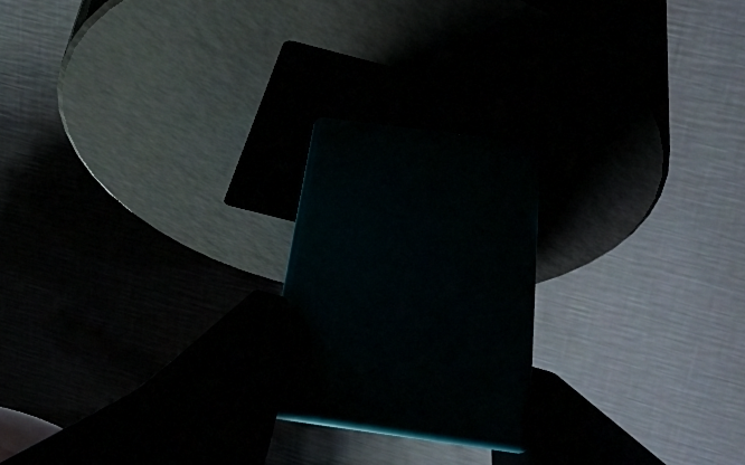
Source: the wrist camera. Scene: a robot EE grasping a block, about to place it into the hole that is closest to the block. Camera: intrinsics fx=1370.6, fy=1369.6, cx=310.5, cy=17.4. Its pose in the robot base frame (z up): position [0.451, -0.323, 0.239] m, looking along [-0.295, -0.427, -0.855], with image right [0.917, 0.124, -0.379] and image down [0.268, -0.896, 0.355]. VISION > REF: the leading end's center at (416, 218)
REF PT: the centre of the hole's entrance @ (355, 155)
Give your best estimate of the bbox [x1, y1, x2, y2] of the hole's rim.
[222, 38, 511, 251]
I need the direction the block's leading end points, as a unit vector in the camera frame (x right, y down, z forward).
[0.15, -0.73, 0.67]
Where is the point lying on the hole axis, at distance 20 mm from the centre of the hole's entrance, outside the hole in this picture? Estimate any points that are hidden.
(335, 288)
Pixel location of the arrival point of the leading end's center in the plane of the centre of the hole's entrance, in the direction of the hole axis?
(419, 191)
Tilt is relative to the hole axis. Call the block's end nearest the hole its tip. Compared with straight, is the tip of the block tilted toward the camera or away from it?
The tip is tilted 3° away from the camera.
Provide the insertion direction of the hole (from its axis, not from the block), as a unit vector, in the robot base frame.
[-0.26, 0.44, -0.86]
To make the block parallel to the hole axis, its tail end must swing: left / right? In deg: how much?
0°
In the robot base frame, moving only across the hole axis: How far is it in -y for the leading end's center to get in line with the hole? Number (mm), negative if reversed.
-5.7
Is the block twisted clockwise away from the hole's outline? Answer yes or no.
No
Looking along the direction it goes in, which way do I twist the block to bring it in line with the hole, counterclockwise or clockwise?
Twist it 13° clockwise.
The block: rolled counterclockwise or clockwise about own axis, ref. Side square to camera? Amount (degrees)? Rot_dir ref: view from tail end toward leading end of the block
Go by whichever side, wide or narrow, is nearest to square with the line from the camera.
0°
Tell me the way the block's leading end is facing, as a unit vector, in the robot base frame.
[-0.26, 0.39, -0.88]
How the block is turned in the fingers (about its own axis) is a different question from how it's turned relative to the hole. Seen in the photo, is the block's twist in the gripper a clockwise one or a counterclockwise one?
It's a counterclockwise twist.
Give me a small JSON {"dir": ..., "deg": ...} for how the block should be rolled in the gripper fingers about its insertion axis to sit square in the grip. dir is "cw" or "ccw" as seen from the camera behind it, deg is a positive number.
{"dir": "cw", "deg": 14}
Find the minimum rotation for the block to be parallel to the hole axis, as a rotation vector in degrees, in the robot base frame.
[3, 0, -1]
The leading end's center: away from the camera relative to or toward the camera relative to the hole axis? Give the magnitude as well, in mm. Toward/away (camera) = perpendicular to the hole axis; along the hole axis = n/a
away, 6.8 mm
